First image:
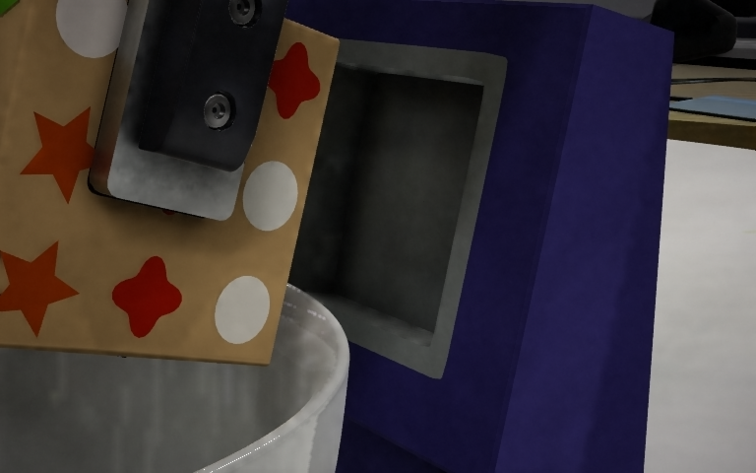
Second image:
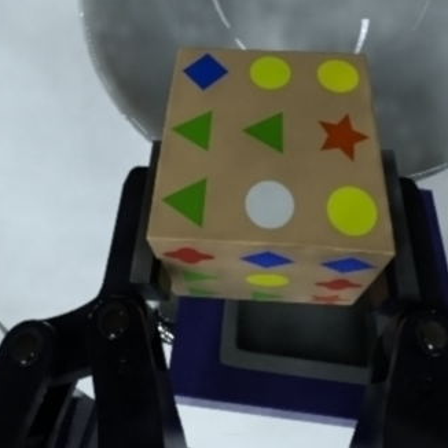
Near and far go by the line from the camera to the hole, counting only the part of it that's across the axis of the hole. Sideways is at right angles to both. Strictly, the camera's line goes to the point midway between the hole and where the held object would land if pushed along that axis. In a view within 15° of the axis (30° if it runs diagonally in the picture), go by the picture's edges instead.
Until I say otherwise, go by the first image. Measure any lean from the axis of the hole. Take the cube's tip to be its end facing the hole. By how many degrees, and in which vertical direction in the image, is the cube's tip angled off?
3° down
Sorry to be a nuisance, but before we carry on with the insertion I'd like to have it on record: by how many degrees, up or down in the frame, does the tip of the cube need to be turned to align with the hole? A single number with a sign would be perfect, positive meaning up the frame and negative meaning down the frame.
+3°
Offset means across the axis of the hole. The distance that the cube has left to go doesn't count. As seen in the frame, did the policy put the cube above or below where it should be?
Below
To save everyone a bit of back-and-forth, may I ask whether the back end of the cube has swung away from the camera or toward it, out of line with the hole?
Toward
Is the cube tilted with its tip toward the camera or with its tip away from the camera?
It's tilted 8° with its tip away from the camera.
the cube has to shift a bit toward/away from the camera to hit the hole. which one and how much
away, 27.9 mm
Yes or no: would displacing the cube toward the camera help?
No
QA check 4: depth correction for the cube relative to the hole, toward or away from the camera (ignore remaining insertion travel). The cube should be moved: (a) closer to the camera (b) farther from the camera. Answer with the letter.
b
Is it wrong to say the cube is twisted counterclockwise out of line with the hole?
No
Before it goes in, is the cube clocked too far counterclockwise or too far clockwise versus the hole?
counterclockwise
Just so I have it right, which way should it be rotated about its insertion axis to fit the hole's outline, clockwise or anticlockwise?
Clockwise
